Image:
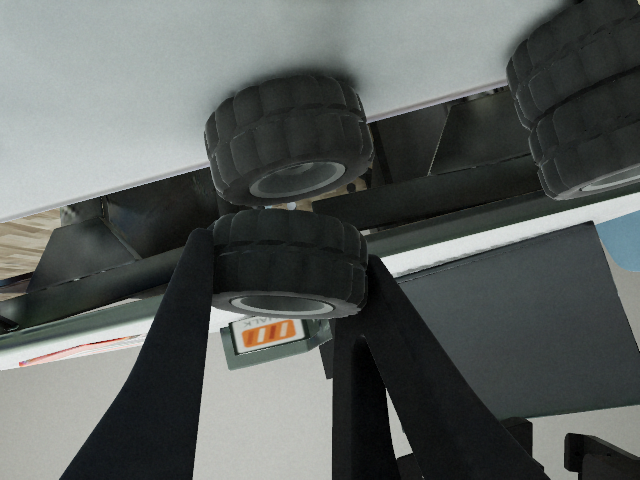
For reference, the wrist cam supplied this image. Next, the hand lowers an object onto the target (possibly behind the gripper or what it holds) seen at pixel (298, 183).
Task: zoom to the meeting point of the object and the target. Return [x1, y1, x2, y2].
[110, 90, 430, 410]
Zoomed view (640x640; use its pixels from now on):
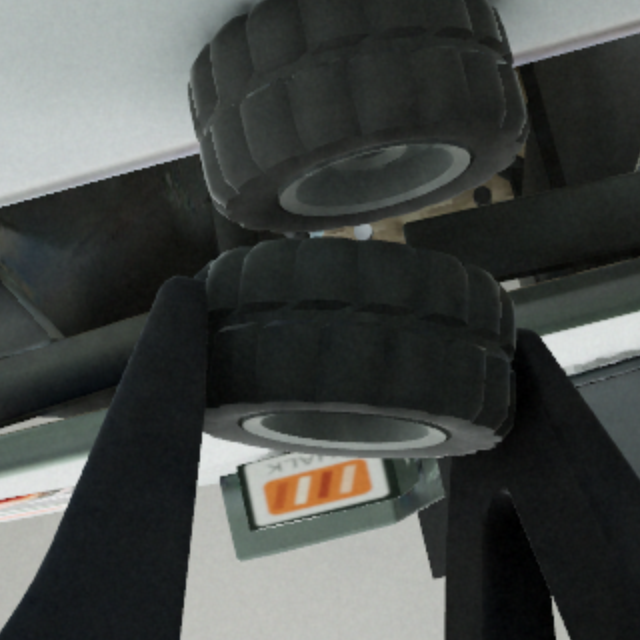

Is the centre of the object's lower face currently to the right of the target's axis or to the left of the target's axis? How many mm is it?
left, 4 mm

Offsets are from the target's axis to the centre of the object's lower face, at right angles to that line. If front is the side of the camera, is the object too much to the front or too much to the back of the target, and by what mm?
Too much to the back, 3 mm.

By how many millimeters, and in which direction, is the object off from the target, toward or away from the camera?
3 mm away from the camera

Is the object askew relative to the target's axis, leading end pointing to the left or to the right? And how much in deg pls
right, 16°

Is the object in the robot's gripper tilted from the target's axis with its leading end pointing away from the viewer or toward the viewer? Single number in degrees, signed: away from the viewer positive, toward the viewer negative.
+9

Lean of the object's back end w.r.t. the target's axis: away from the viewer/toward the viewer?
toward

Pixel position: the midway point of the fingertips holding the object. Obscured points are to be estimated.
[344, 339]

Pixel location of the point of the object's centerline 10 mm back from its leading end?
[347, 393]

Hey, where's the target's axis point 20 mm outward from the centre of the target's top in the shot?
[428, 396]

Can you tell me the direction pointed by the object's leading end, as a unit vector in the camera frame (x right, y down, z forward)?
[0.05, -0.95, 0.31]

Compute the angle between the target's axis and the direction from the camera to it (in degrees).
74°

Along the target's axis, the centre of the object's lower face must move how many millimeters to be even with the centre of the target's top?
8 mm

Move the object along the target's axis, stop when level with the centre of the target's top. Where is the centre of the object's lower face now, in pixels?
[334, 204]
